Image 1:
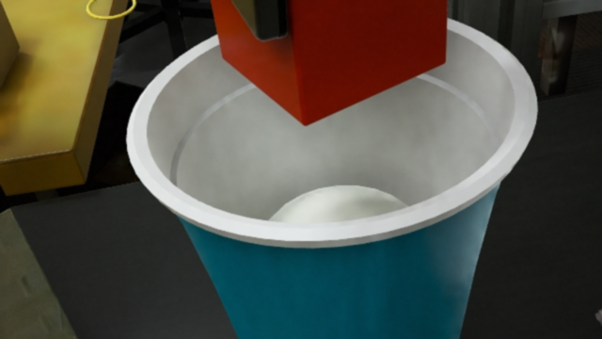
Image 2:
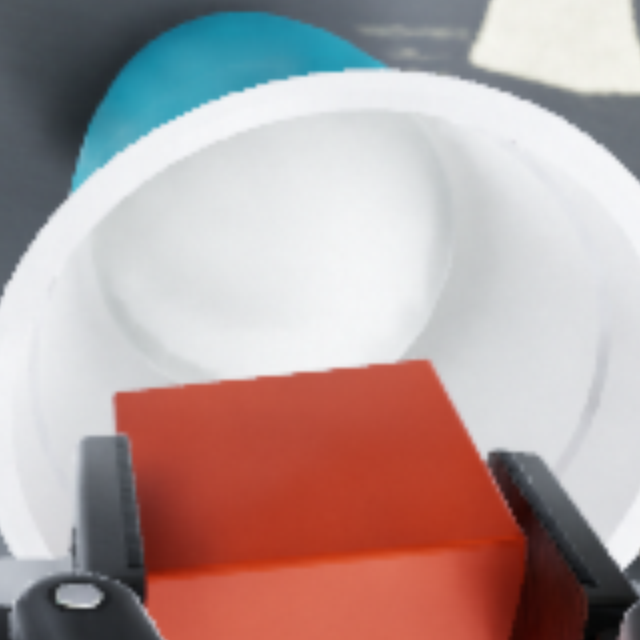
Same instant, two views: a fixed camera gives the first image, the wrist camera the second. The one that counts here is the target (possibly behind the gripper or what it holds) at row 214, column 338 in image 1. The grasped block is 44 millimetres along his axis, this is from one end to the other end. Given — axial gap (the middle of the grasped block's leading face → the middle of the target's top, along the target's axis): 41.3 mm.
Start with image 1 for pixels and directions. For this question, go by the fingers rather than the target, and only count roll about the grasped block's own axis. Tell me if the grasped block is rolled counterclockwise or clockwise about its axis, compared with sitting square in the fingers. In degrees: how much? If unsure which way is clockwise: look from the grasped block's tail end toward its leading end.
10° counterclockwise

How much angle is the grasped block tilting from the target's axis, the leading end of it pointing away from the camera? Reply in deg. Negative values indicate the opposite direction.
0

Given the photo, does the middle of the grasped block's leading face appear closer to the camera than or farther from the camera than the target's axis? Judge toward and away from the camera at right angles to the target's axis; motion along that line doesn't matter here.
Farther

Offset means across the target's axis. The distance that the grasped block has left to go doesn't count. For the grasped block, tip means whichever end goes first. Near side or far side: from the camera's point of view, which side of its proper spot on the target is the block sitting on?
Far side

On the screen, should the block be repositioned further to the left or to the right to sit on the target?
It should be repositioned further to the left.

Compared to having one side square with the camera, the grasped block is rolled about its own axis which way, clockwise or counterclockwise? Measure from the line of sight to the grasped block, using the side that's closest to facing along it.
Counterclockwise
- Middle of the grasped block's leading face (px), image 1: [329, 61]
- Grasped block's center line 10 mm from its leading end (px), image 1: [326, 28]
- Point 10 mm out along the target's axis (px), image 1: [335, 187]
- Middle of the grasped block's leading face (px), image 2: [279, 506]
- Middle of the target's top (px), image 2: [295, 302]
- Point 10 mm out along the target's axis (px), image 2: [305, 328]
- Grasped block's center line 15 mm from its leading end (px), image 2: [294, 567]
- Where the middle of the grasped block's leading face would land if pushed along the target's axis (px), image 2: [243, 374]
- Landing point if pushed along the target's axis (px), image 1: [341, 179]
